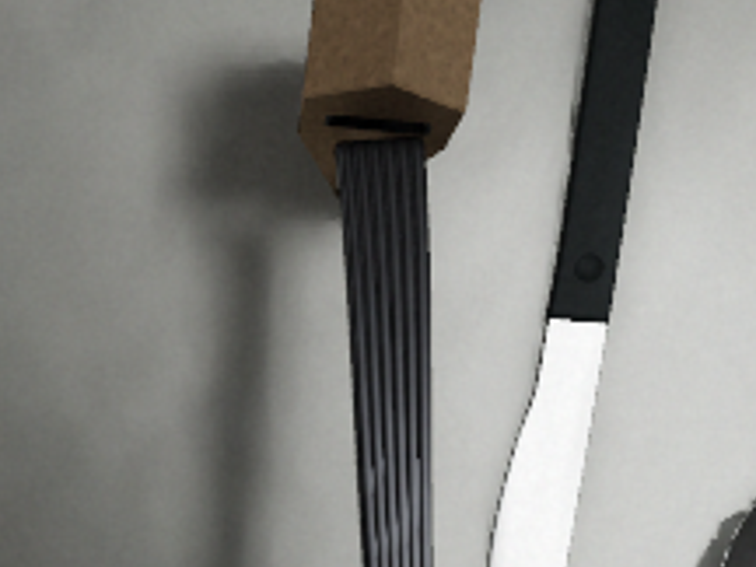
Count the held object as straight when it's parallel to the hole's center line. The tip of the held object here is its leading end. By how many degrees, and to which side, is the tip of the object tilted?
9° to the left
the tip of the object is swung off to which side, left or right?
left
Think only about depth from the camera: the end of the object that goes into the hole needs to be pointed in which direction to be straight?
Toward the camera
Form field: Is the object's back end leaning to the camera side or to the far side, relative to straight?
The back end leans 9° to the camera side.
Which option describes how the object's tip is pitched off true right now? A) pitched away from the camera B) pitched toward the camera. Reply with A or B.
A
